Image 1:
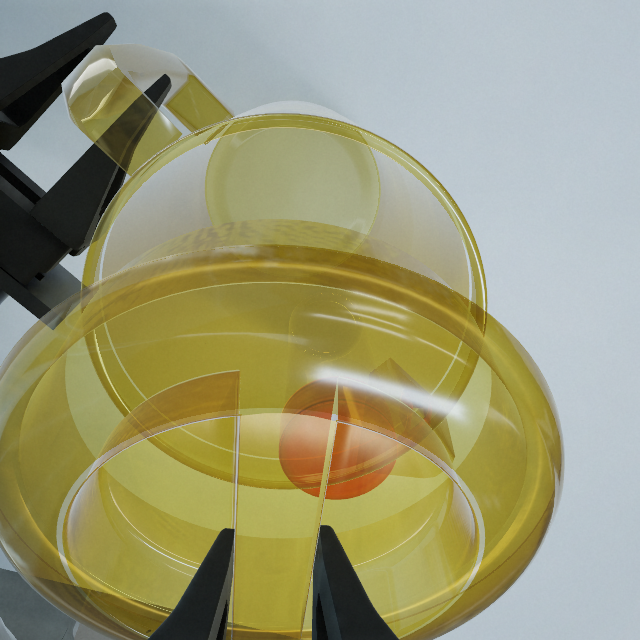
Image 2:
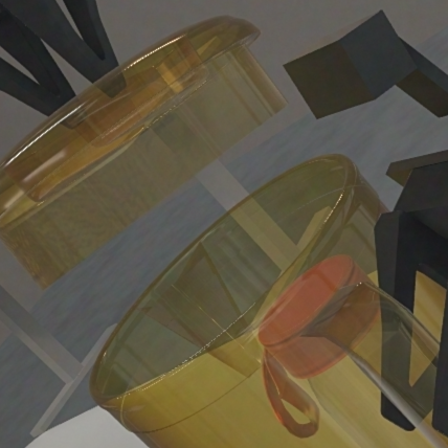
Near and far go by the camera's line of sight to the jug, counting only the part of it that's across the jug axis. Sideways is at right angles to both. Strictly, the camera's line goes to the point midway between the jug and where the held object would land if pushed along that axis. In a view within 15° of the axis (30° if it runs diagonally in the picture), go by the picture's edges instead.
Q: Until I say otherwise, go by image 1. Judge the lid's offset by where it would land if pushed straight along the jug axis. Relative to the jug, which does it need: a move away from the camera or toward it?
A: toward

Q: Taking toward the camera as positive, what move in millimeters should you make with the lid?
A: 12.1 mm

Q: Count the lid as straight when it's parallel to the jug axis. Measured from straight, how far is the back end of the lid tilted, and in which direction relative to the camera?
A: 11°, away from the camera
